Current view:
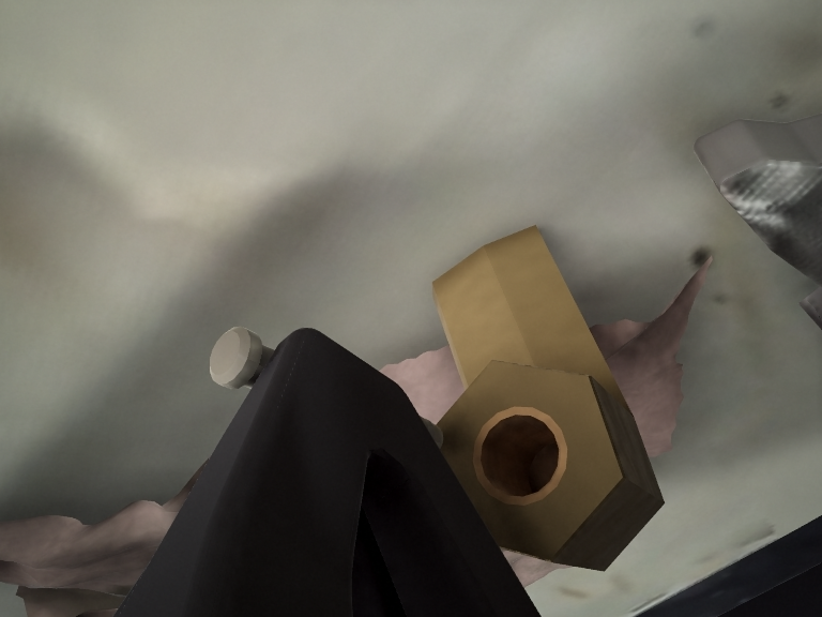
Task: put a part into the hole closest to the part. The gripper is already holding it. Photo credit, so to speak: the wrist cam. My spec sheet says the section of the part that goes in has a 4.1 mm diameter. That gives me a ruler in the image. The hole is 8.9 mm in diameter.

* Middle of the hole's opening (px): [519, 455]
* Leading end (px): [430, 441]
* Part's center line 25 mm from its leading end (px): [262, 368]
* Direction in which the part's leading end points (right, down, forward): [0.64, 0.37, 0.67]
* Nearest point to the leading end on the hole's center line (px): [510, 450]
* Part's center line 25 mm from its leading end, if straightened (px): [316, 392]
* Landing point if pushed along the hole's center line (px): [441, 445]
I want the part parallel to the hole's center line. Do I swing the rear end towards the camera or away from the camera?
Towards
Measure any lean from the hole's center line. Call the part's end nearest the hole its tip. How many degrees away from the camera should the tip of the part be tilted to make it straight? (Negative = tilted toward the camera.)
17.1°
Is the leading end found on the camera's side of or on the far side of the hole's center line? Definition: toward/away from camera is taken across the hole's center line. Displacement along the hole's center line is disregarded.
Far side
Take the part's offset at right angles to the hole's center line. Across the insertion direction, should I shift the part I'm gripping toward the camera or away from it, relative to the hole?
I should shift it toward the camera.
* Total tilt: 17.1°
